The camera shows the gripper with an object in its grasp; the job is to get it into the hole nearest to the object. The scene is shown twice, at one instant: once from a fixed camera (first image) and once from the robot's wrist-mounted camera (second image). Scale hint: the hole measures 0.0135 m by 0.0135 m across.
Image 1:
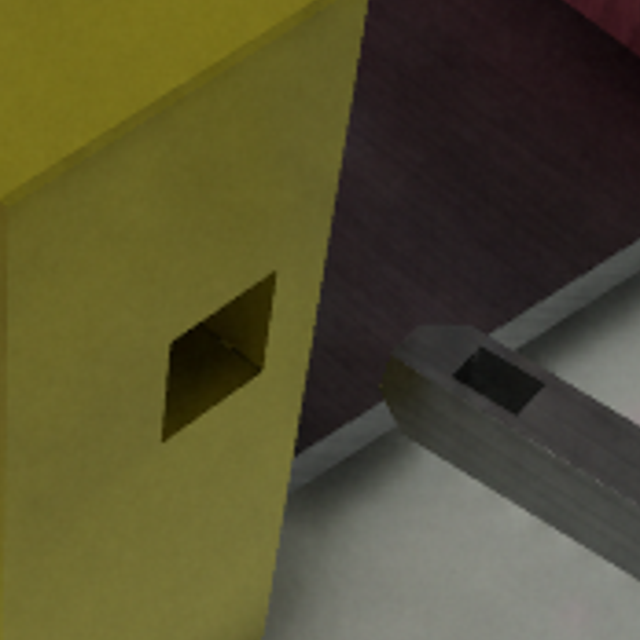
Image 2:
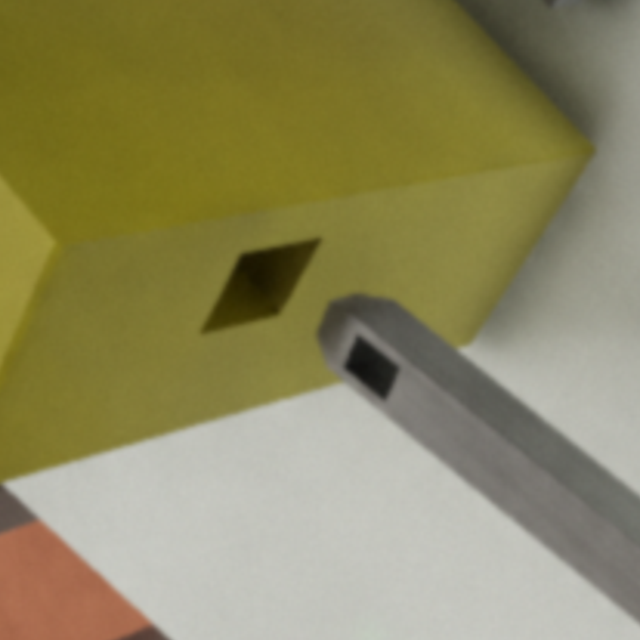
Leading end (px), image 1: [398, 357]
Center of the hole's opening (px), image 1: [218, 357]
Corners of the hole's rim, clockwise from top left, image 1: [170, 342], [277, 268], [263, 371], [160, 444]
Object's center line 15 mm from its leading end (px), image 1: [542, 444]
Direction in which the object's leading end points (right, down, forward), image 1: [-0.78, -0.55, 0.30]
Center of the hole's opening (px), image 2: [261, 285]
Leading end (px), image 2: [335, 313]
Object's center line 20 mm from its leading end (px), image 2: [462, 415]
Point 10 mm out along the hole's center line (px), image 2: [312, 343]
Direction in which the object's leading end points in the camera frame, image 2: [-0.76, -0.61, 0.24]
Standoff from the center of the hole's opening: 12.9 mm
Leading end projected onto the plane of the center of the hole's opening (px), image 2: [266, 235]
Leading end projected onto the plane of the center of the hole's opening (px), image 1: [292, 279]

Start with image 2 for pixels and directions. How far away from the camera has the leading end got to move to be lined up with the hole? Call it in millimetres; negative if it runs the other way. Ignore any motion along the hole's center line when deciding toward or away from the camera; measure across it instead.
8.8

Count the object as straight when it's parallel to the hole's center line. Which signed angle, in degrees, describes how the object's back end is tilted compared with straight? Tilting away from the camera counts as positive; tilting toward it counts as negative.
-3°

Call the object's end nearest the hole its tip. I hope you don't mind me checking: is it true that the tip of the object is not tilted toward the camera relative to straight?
Yes

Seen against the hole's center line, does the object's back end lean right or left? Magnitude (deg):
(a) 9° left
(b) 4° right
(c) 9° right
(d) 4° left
c

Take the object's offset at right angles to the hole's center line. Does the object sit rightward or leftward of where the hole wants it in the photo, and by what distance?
Rightward, 4.4 mm

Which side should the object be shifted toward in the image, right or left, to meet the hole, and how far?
Left, 4.4 mm

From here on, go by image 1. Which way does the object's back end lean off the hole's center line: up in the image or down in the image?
Up

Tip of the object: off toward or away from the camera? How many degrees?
Toward, 8°
